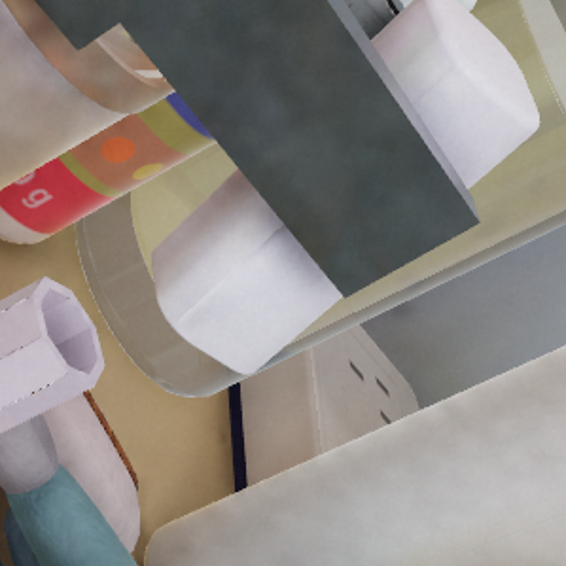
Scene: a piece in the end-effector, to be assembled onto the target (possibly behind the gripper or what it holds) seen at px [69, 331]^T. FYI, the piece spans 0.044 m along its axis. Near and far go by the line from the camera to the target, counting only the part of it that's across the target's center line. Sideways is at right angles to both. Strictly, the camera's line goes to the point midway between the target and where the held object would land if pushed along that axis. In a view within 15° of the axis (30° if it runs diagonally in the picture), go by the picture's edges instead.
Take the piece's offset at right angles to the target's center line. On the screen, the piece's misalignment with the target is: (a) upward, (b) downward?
(b) downward

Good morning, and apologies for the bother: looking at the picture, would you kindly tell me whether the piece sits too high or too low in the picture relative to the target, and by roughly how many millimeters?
Too low, by 5.2 mm

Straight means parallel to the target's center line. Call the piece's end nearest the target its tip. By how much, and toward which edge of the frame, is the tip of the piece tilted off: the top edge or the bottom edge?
13.7° toward the bottom edge

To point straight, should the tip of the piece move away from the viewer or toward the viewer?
toward
